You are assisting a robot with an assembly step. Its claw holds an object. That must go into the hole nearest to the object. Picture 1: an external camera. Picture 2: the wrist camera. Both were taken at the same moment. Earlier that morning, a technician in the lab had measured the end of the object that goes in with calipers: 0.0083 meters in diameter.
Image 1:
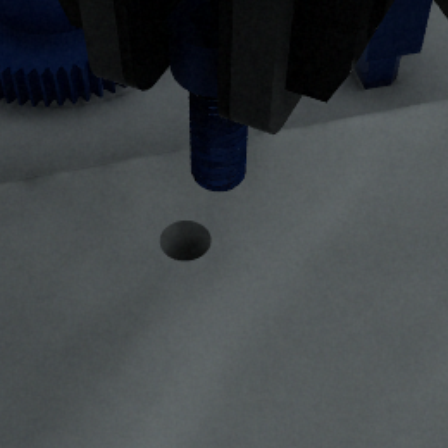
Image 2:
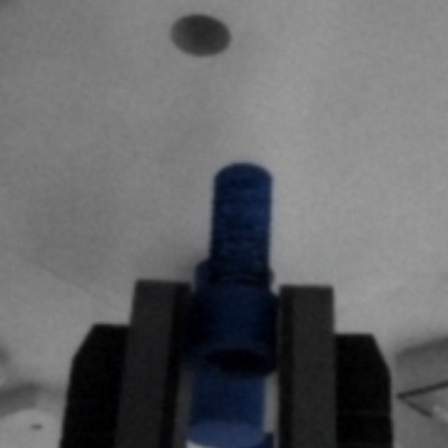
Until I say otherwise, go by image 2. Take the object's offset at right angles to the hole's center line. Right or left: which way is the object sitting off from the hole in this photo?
right
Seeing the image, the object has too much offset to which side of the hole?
The right
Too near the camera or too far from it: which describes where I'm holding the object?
Too far from it.
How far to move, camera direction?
1.9 mm toward the camera.
